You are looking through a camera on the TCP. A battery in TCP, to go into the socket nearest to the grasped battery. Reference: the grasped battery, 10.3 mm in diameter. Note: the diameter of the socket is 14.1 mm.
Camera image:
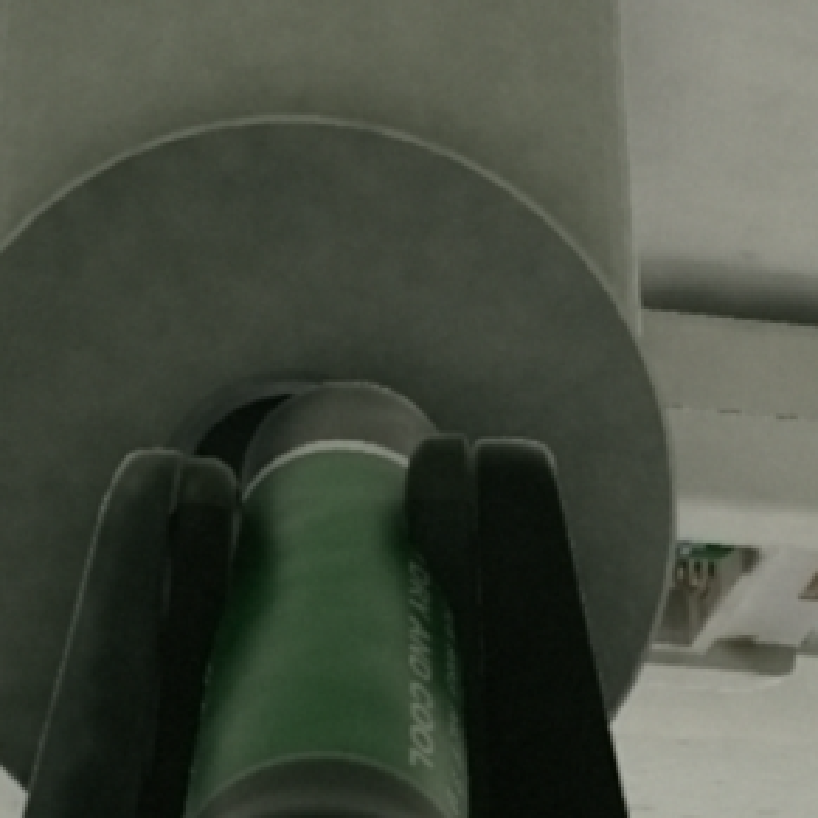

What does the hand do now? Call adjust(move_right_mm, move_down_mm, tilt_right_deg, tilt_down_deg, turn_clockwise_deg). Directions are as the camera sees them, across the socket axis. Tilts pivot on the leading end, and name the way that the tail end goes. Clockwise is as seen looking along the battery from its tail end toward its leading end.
adjust(-3.6, 1.8, 1, -23, 0)
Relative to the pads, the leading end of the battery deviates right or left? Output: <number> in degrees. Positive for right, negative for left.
-1
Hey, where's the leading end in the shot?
(347, 466)
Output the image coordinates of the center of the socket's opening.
(287, 507)
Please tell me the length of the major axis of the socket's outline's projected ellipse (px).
251
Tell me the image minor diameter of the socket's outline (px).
248
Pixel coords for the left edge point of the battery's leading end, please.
(248, 466)
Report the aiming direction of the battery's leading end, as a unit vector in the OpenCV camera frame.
[0.03, -0.42, 0.91]
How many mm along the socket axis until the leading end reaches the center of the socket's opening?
Can't tell exactly when looking along the axis: about 8 to 22 mm. A look from the side would settle it.
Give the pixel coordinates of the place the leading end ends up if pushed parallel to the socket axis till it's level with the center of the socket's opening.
(350, 474)
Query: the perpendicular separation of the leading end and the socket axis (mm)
4.0
